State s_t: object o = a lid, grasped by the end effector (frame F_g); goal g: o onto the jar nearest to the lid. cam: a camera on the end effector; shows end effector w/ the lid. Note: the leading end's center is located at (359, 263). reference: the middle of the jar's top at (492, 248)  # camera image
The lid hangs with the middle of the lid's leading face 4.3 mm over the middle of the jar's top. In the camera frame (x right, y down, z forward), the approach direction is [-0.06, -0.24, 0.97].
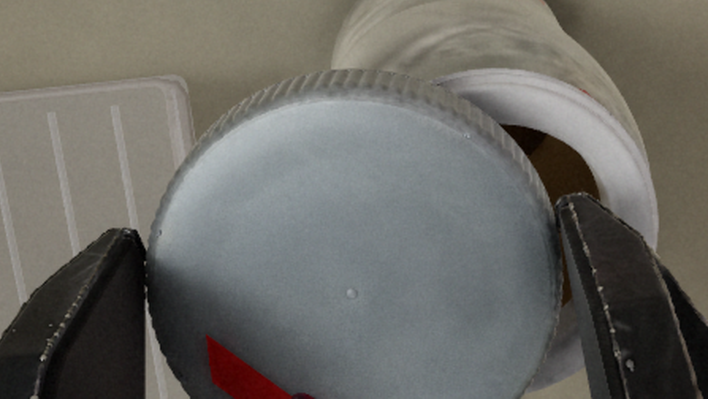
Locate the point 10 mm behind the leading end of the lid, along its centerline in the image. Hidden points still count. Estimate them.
(351, 295)
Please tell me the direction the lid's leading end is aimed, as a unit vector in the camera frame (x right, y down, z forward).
[0.01, -0.25, 0.97]
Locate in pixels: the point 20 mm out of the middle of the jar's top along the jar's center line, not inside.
(506, 309)
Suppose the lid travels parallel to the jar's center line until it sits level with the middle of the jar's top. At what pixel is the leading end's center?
(360, 252)
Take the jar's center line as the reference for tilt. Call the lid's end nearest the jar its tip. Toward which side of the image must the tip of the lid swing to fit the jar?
Left
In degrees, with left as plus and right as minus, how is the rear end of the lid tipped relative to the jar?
+4°
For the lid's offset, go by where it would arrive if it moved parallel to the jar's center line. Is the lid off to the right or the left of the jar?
It's off to the left.
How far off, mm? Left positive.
17 mm
